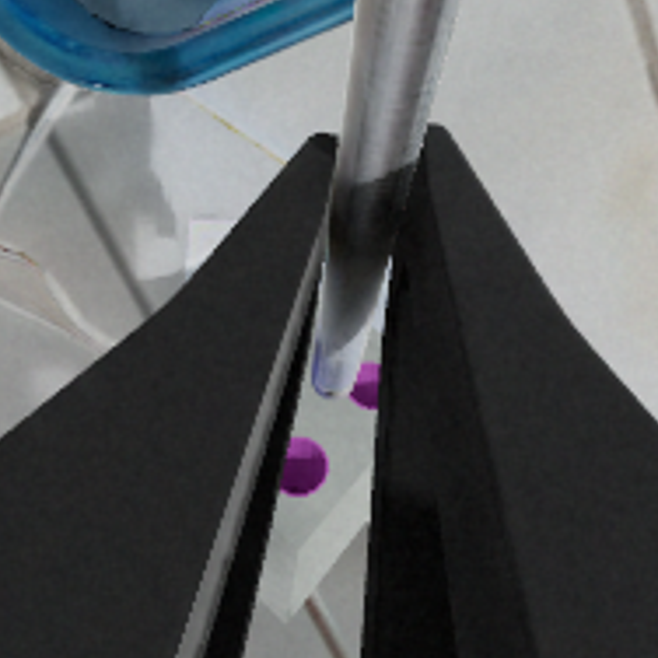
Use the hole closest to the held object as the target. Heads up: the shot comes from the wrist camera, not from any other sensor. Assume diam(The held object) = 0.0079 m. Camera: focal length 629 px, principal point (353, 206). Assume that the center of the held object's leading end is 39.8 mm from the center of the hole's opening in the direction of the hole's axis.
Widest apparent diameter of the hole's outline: 57 px
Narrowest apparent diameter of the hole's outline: 54 px
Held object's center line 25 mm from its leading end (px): (346, 313)
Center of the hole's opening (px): (298, 465)
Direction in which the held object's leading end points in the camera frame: [-0.10, 0.59, 0.80]
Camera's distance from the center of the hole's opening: 15.0 cm
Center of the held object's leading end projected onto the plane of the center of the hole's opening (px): (314, 481)

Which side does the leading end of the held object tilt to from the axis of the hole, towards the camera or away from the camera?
Away

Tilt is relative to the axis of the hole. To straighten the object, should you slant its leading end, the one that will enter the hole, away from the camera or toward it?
toward

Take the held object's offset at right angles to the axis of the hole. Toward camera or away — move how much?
3 mm away from the camera.

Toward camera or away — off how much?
3 mm toward the camera.

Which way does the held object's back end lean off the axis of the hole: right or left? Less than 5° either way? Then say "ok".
ok
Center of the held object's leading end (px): (333, 378)
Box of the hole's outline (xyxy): [270, 439, 326, 494]

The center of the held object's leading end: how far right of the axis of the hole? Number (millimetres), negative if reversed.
4

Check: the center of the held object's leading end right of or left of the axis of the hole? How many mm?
4 mm right
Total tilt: 11.7°
